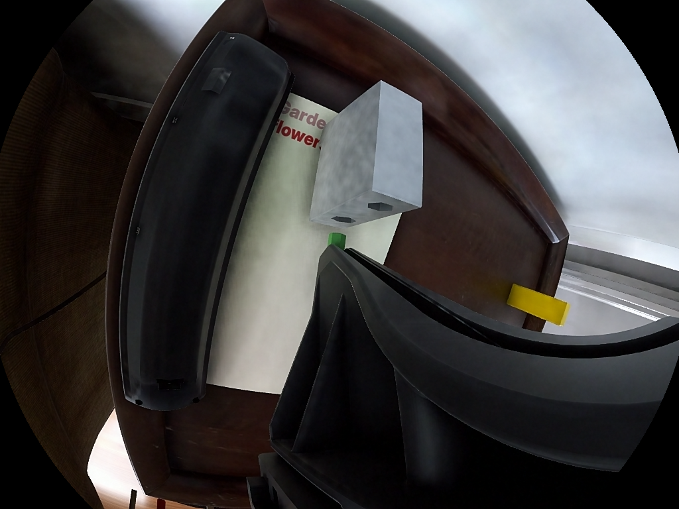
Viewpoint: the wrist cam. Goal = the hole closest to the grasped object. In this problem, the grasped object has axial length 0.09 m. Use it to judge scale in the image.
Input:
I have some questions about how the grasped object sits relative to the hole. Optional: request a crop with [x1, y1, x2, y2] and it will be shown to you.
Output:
[300, 200, 400, 300]
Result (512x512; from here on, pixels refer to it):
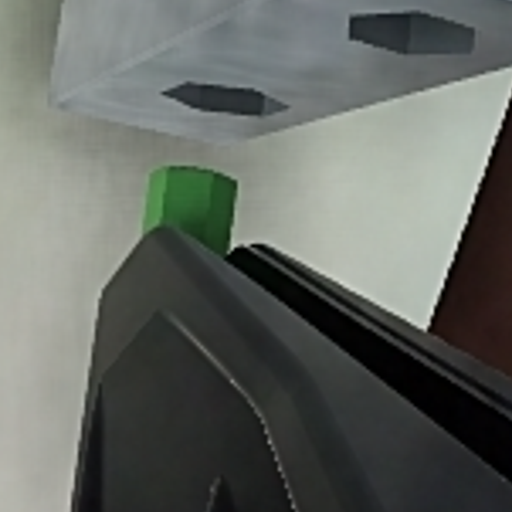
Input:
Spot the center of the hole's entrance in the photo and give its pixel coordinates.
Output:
x=225, y=100
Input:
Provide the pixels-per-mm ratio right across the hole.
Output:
11.6
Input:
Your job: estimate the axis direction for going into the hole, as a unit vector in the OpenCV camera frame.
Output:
[0.13, -0.99, 0.09]
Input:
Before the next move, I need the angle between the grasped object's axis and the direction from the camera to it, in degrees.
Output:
79
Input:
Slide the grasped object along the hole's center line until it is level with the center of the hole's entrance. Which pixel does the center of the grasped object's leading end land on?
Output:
x=203, y=106
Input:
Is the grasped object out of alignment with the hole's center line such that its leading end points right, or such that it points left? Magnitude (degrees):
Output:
0°
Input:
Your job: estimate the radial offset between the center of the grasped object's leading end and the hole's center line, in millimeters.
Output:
4
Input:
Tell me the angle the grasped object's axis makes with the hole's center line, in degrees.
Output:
1
